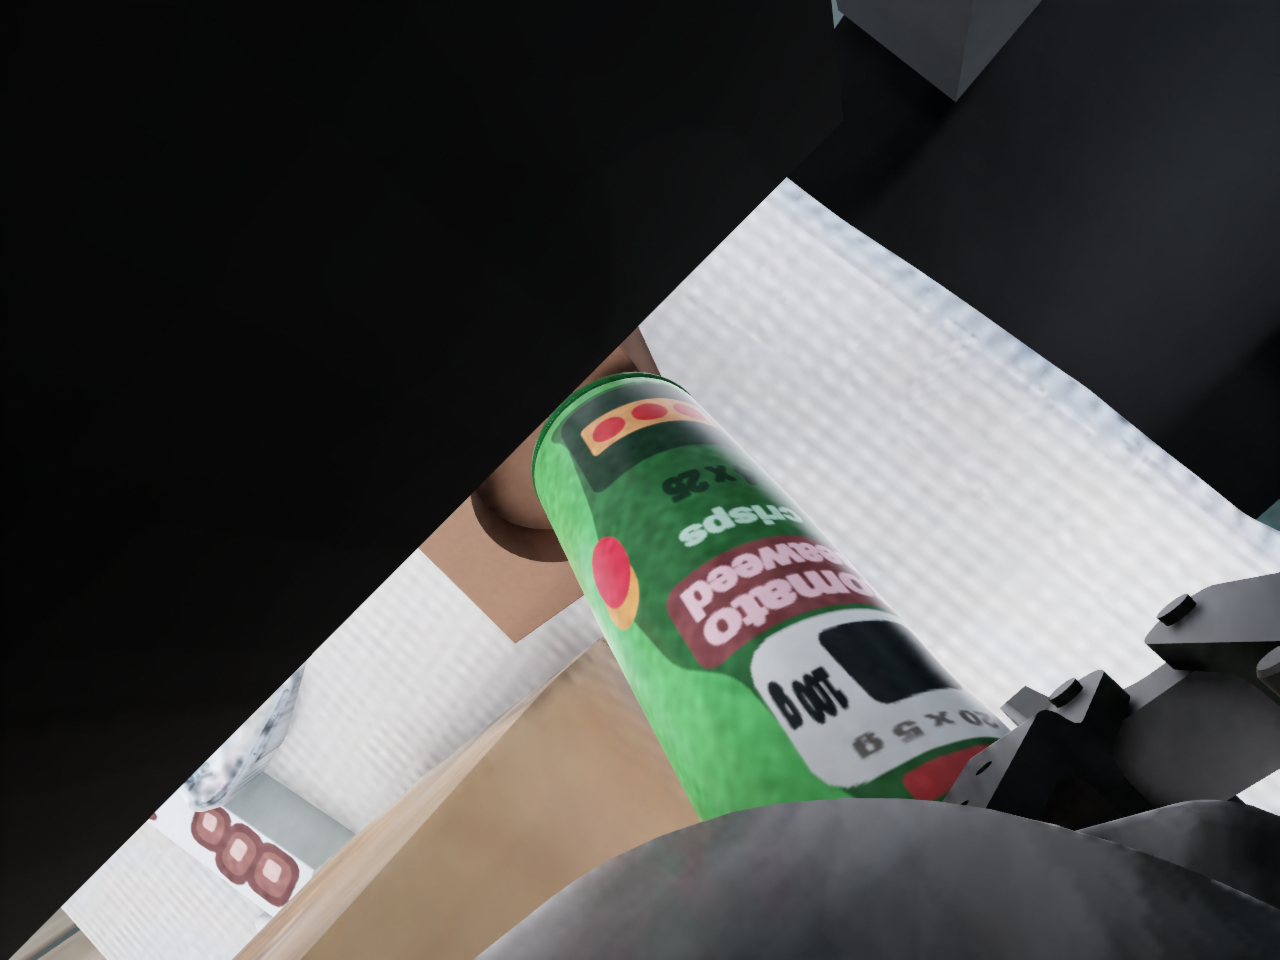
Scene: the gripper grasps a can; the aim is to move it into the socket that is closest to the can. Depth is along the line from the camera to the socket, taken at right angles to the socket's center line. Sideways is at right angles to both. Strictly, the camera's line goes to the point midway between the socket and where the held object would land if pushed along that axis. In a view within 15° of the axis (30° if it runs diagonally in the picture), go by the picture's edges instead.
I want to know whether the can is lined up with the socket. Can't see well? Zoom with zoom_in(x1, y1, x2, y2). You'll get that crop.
zoom_in(230, 230, 910, 910)
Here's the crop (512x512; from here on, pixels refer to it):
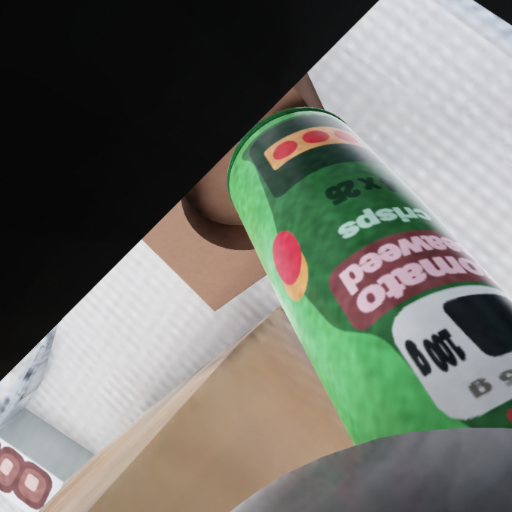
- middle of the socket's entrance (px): (250, 191)
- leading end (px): (293, 169)
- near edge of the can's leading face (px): (270, 112)
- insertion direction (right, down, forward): [-0.24, -0.41, 0.88]
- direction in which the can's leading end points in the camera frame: [-0.34, -0.50, 0.80]
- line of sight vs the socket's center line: 26°
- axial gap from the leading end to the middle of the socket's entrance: 13.4 mm
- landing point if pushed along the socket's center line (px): (287, 159)
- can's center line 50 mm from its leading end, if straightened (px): (320, 215)

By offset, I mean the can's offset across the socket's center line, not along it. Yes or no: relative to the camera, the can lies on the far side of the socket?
No

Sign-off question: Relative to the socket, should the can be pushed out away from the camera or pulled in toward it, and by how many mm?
Out away from the camera, 7.7 mm

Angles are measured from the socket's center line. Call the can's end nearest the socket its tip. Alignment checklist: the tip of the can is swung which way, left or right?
left

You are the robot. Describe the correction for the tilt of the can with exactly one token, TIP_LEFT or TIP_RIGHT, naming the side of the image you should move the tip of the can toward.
TIP_RIGHT

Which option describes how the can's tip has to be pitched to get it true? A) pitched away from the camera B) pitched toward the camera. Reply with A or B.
A
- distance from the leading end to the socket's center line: 25.6 mm
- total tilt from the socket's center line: 9°
